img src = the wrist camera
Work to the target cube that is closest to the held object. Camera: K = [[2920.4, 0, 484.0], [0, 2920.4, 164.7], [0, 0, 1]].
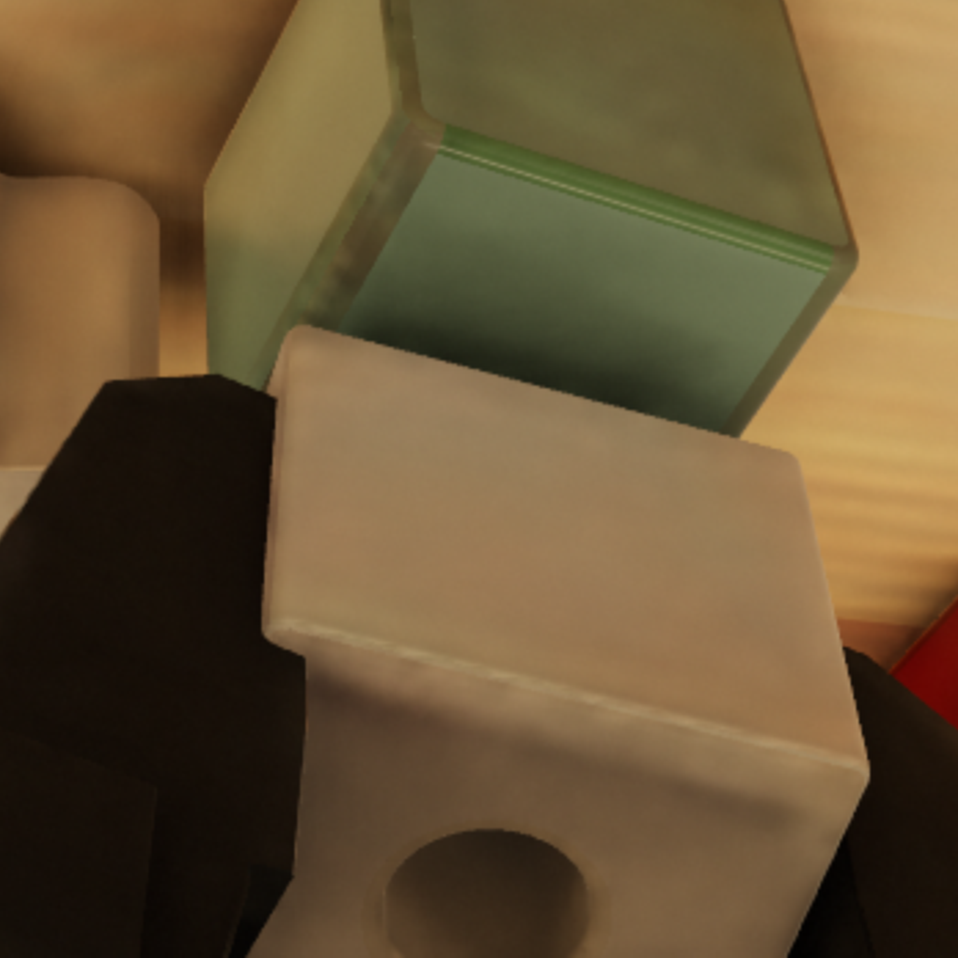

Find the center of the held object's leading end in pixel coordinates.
(472, 589)
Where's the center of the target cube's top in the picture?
(533, 380)
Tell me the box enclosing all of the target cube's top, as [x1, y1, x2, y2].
[207, 123, 871, 602]
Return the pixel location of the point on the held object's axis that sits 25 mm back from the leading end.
(479, 879)
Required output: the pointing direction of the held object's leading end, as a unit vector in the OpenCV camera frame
[-0.02, -0.45, 0.89]
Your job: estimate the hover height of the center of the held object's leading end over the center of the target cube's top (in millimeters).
8.5 mm
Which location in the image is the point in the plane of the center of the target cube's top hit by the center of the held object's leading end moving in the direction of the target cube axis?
(460, 485)
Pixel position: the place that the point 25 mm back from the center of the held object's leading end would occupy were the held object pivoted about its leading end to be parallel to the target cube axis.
(513, 951)
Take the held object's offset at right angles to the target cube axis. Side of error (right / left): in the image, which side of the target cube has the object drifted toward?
Left
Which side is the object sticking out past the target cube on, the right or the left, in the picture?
left
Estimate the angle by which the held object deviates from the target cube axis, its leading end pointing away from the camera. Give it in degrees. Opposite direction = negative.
12
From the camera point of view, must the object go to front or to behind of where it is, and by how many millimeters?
To front, 7.8 mm
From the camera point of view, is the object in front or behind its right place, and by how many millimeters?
Behind, 7.8 mm
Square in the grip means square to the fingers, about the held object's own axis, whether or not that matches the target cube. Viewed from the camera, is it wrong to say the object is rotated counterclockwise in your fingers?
No
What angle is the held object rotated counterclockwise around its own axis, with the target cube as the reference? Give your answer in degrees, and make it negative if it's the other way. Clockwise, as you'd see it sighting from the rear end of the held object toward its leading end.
7
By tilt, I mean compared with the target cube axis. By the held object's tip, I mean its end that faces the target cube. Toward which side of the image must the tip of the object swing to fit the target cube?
Left
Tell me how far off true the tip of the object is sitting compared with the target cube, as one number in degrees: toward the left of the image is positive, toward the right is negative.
-3°
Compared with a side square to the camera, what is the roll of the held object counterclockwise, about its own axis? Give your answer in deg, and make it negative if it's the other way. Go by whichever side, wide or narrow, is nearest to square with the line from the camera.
-19
